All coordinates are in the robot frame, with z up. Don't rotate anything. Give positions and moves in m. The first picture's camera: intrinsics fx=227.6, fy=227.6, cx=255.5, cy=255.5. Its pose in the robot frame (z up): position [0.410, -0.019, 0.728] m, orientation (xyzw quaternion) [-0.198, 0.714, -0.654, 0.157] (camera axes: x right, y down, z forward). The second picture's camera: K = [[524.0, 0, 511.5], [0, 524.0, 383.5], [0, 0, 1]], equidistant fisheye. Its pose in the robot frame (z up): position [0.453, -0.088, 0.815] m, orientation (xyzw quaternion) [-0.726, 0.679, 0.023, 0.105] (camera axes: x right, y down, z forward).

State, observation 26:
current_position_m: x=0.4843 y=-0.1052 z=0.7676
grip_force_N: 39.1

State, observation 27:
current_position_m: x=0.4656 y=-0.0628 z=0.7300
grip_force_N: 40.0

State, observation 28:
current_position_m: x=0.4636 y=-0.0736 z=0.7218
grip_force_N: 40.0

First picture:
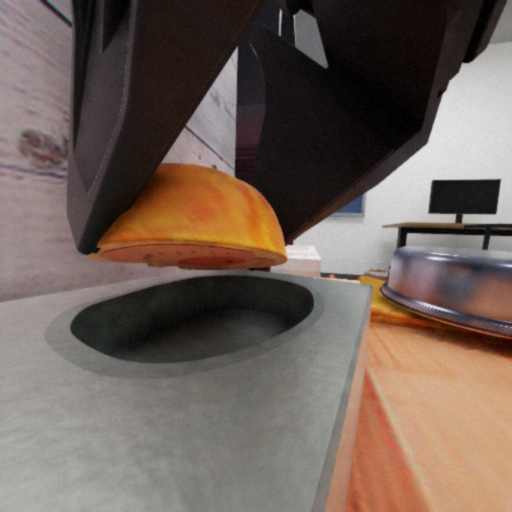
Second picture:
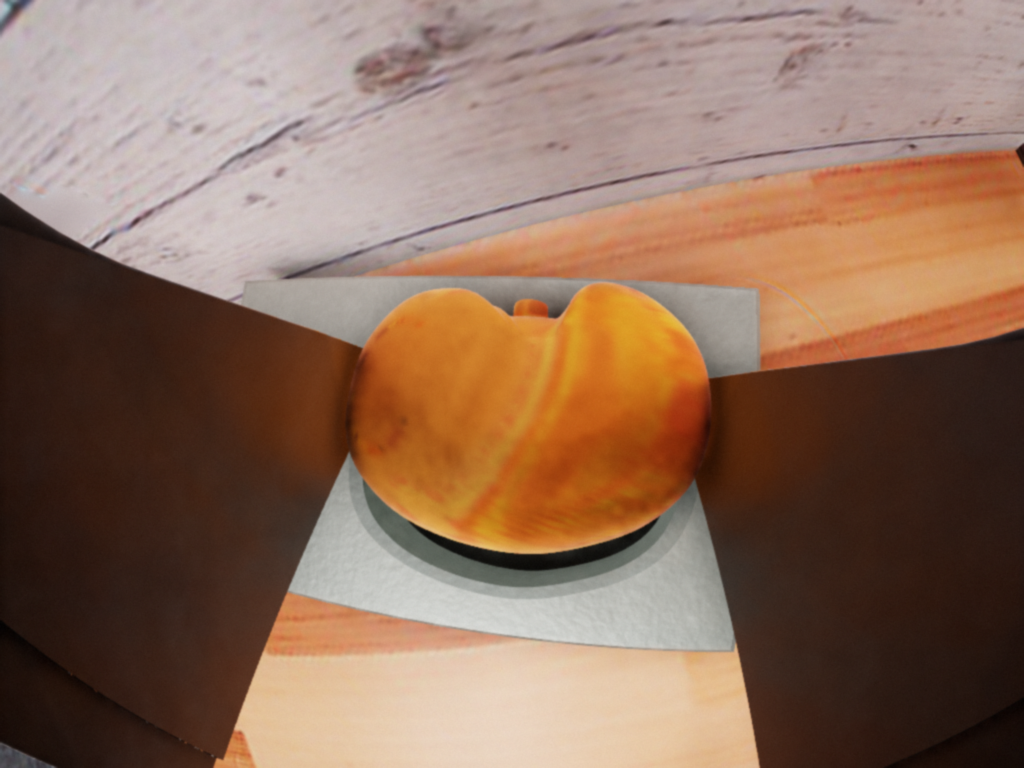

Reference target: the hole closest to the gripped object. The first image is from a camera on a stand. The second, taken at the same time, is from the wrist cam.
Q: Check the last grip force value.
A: 40.0 N

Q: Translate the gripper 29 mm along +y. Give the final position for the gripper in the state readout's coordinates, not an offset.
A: x=0.4636 y=-0.0446 z=0.7218

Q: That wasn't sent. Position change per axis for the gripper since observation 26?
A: x=-0.0207 y=0.0316 z=-0.0458
